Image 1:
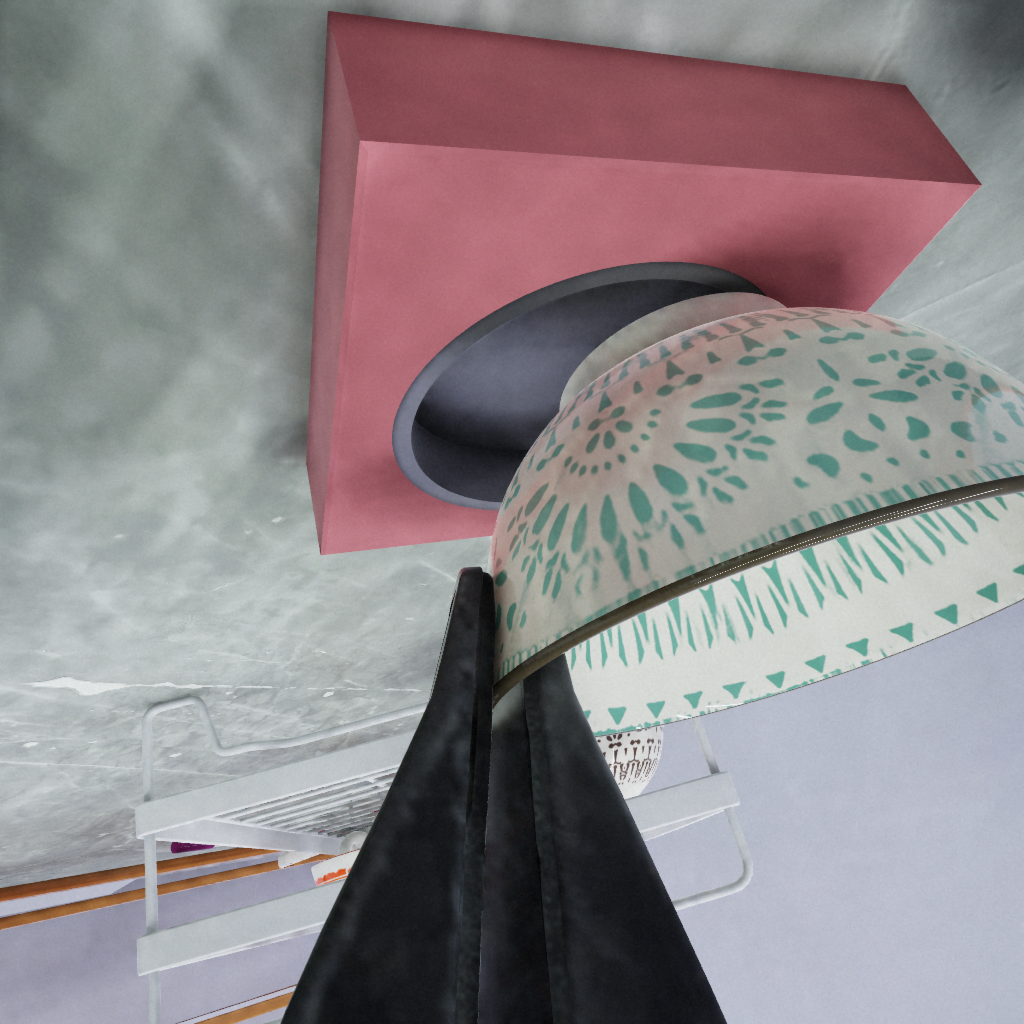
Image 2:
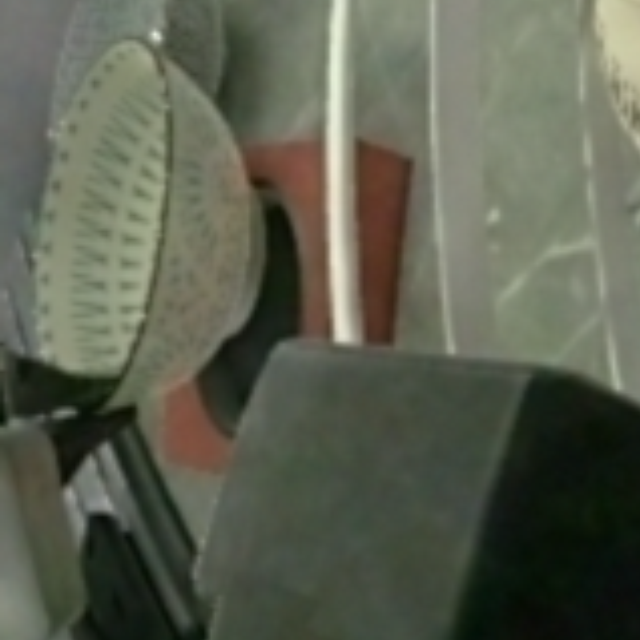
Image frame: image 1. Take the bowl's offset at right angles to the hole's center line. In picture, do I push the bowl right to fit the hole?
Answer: No
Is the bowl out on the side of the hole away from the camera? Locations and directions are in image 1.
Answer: No
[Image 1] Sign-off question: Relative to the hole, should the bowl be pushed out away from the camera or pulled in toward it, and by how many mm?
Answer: Out away from the camera, 1 mm
